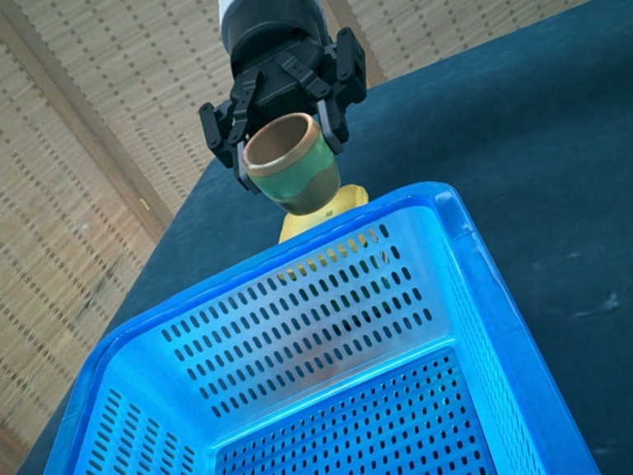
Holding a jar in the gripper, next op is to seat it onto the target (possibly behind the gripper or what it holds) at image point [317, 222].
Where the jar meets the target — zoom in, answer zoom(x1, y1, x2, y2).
zoom(230, 100, 480, 350)
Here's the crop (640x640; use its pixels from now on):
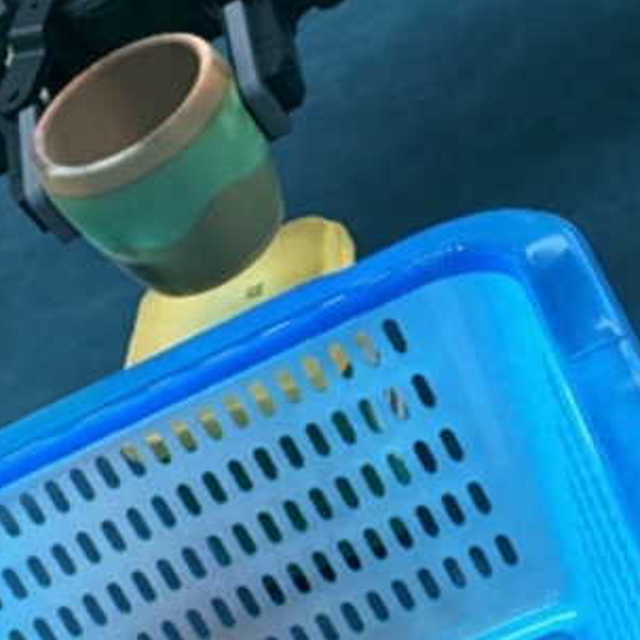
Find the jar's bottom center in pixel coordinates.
[214, 242]
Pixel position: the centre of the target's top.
[224, 314]
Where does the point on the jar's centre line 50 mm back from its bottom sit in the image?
[124, 109]
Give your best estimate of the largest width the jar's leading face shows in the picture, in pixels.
160 px
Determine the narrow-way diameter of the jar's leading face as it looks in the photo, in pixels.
84 px
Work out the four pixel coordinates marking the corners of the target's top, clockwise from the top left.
[142, 283], [328, 203], [320, 351], [109, 436]
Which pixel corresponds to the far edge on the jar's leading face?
[192, 207]
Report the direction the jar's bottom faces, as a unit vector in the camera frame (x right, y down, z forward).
[0.48, 0.67, 0.57]
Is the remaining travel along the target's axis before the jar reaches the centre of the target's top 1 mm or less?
no
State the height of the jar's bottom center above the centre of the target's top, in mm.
30 mm
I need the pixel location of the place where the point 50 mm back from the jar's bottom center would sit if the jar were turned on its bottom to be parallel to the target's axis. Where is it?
[126, 95]
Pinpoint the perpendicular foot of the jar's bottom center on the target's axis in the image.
[175, 235]
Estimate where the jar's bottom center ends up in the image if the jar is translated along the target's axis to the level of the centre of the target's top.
[263, 323]
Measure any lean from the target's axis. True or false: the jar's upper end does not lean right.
true
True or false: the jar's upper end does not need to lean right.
false
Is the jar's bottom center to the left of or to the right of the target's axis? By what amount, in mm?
right, 9 mm
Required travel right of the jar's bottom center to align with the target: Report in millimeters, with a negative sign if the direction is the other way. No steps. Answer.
-9
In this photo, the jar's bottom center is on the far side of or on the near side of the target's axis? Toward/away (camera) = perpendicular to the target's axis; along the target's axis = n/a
near side
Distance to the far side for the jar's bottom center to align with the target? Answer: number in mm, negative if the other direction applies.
18
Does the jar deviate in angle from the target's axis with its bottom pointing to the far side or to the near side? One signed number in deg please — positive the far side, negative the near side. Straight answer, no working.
7.9
